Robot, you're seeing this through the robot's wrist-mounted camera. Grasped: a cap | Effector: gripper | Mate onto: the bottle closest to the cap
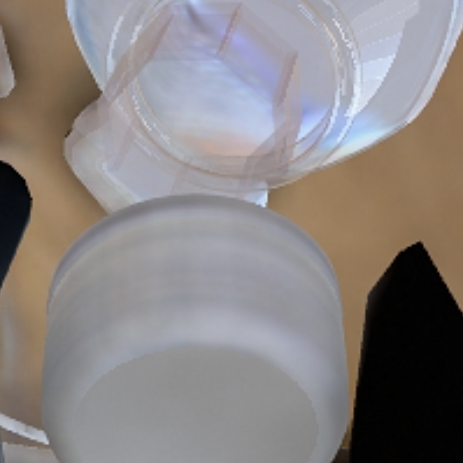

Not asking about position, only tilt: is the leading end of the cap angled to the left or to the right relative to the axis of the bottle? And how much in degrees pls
Left, 12.7°

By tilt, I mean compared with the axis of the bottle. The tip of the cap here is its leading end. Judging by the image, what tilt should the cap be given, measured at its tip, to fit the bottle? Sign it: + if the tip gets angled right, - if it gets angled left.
12.7°

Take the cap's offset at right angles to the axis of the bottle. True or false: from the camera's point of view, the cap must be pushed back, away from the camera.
False

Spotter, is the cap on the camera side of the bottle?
No

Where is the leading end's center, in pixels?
(194, 306)

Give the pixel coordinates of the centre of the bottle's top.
(192, 137)

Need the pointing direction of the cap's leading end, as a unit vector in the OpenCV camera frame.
[0.00, -0.68, 0.73]

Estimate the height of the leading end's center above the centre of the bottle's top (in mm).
31 mm

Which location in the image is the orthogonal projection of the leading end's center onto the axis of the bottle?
(135, 280)

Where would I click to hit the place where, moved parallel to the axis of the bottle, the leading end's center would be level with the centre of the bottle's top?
(241, 160)
